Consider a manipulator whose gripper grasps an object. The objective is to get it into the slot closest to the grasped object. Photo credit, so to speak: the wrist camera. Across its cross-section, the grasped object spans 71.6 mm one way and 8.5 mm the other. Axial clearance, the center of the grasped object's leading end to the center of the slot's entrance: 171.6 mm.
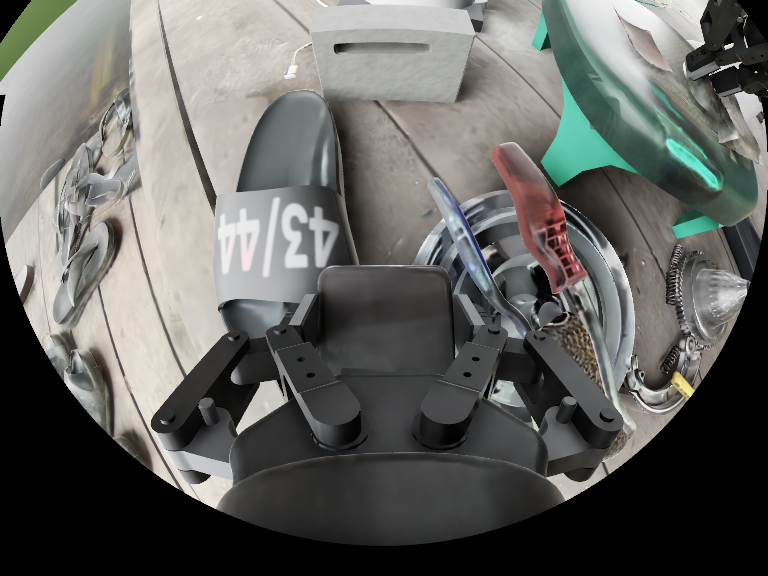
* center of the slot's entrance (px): (382, 47)
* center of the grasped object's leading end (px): (384, 265)
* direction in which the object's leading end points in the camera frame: [-0.01, -0.96, 0.28]
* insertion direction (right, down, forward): [-0.01, -0.99, 0.16]
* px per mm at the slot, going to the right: 1.3
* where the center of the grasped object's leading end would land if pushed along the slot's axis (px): (382, 54)
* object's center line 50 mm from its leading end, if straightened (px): (385, 359)
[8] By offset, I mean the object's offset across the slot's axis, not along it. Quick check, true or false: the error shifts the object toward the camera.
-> False
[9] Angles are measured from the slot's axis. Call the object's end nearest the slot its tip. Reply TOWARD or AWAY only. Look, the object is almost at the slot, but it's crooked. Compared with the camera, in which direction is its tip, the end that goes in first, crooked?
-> AWAY
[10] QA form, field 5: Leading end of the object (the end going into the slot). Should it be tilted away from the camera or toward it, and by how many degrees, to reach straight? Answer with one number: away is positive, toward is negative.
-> -7°
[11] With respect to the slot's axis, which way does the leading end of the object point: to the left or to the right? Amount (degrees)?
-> 0°
